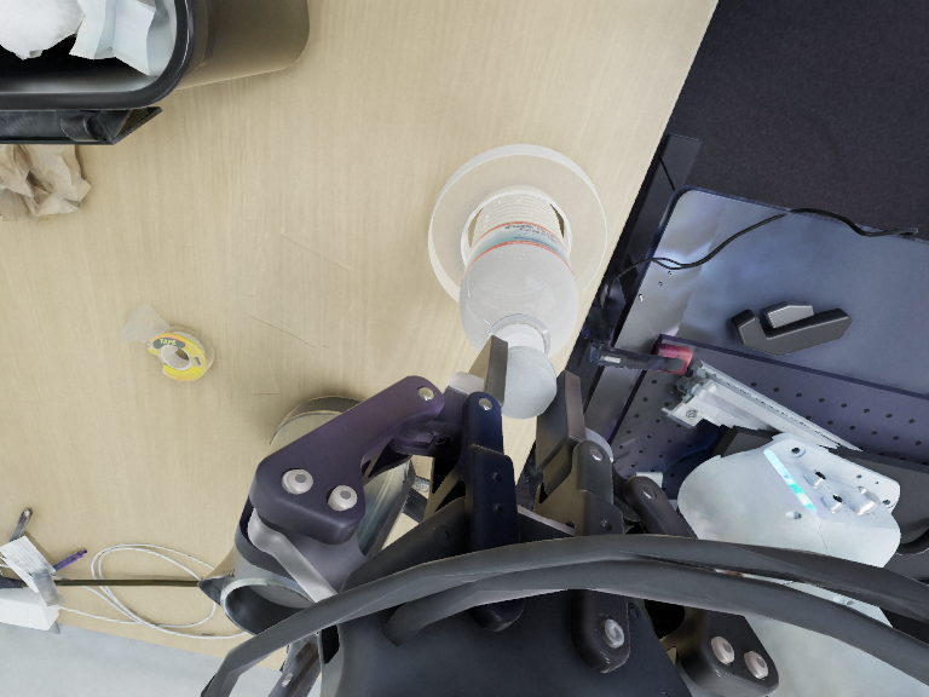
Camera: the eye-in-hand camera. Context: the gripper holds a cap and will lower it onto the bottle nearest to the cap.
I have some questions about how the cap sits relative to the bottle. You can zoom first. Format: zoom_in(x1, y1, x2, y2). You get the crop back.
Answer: zoom_in(450, 280, 600, 430)
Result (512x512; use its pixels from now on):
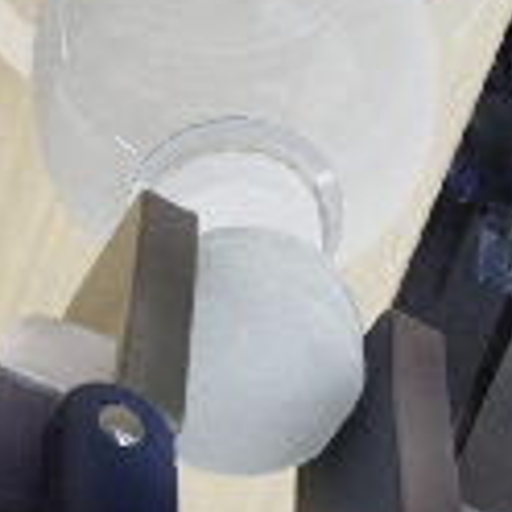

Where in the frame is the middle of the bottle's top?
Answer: [235, 259]

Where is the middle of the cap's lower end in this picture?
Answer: [239, 330]

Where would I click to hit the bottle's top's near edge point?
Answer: [234, 183]

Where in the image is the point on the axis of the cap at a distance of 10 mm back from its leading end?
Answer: [243, 376]

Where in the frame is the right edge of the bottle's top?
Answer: [323, 258]

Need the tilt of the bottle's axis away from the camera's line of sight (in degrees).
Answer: 31°

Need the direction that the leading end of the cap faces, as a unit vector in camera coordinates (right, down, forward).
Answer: [0.07, -0.46, 0.88]

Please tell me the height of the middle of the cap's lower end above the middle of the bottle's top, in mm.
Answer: 19.5 mm

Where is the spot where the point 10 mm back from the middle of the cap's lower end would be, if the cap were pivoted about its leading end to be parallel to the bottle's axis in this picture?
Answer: [240, 380]

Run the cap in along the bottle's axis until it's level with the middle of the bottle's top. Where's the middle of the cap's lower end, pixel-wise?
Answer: [237, 245]

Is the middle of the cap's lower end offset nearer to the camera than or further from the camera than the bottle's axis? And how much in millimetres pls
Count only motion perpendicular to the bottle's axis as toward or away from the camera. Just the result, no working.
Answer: Nearer, 2.1 mm

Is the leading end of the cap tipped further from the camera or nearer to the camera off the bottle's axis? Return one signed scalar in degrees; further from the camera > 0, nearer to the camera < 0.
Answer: +3

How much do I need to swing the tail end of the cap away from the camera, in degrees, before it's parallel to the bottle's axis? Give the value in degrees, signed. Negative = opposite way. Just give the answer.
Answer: +3
